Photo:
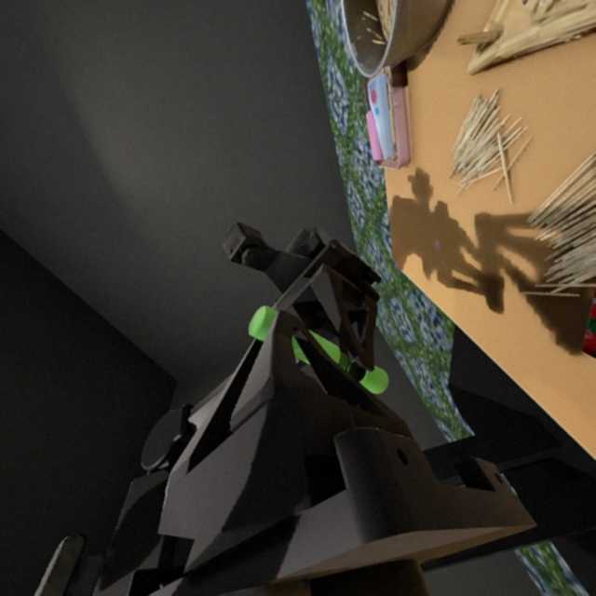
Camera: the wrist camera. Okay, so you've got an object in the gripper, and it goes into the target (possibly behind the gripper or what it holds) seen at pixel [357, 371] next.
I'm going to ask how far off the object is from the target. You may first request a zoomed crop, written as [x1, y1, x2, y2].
[270, 320, 400, 450]
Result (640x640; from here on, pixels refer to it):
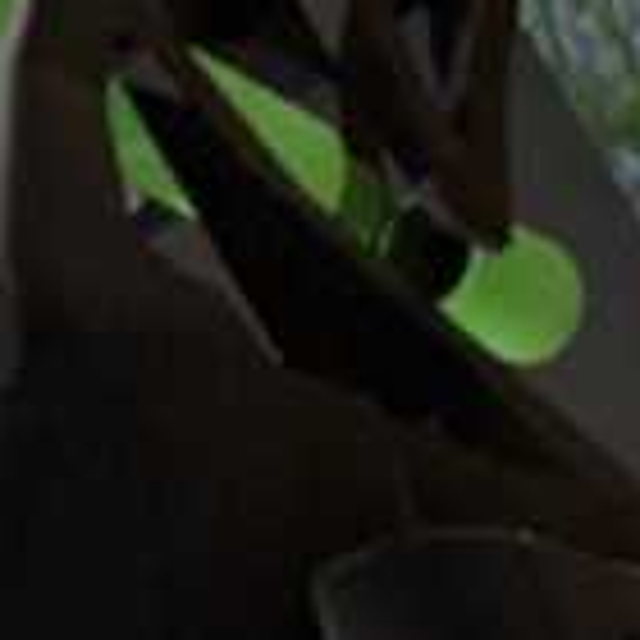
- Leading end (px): x=346, y=215
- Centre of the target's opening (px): x=427, y=251
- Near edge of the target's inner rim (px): x=468, y=271
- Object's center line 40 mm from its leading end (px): x=126, y=97
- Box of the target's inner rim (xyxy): [385, 197, 472, 307]
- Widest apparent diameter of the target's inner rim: 112 px
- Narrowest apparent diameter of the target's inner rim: 84 px
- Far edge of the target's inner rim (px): x=390, y=233
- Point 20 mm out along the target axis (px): x=334, y=206
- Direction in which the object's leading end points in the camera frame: [0.77, 0.49, 0.42]
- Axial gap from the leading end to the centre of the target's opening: 17.1 mm
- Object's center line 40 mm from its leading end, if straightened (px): x=126, y=110
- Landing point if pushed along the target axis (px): x=425, y=253
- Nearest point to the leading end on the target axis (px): x=348, y=213
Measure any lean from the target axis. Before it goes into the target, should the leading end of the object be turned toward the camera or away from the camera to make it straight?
away
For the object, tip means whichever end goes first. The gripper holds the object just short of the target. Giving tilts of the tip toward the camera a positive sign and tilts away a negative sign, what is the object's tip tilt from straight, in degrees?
+2°
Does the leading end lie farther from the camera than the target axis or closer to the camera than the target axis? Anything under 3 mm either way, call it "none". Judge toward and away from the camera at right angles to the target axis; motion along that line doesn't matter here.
none
